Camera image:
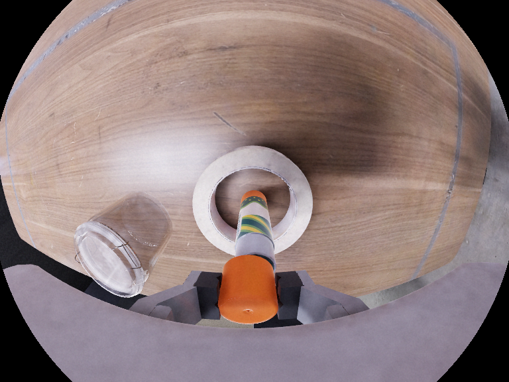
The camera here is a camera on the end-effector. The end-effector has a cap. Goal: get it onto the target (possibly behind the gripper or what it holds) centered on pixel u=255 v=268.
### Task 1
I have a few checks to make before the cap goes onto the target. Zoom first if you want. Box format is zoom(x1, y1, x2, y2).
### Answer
zoom(180, 200, 300, 320)
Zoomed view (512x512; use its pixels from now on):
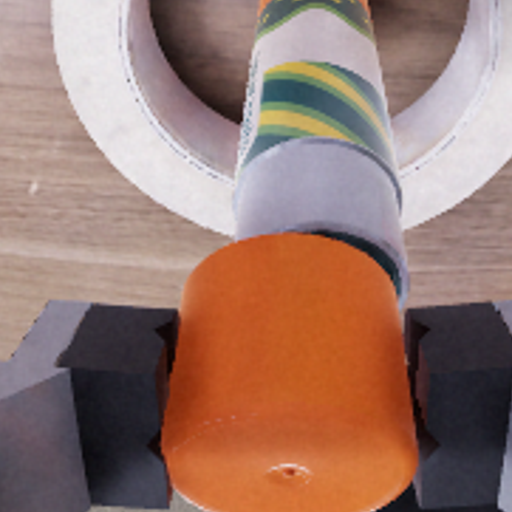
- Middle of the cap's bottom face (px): (289, 310)
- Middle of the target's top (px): (319, 291)
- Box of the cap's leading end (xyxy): [181, 233, 397, 373]
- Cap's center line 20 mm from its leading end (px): (288, 444)
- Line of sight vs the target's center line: 44 deg
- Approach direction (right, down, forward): [-0.01, -0.34, 0.94]
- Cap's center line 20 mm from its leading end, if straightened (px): (286, 440)
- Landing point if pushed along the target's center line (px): (290, 266)
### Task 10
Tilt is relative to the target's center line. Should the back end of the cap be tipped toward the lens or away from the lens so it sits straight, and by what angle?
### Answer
Toward the lens, 2°
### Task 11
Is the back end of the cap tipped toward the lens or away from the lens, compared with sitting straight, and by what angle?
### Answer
Away from the lens, 2°
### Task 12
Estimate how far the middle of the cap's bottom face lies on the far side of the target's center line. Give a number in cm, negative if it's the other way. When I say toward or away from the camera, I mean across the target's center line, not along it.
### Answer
-0.46
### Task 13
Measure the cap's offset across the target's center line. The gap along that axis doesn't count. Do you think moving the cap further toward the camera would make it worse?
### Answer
Yes
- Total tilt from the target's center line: 2 deg
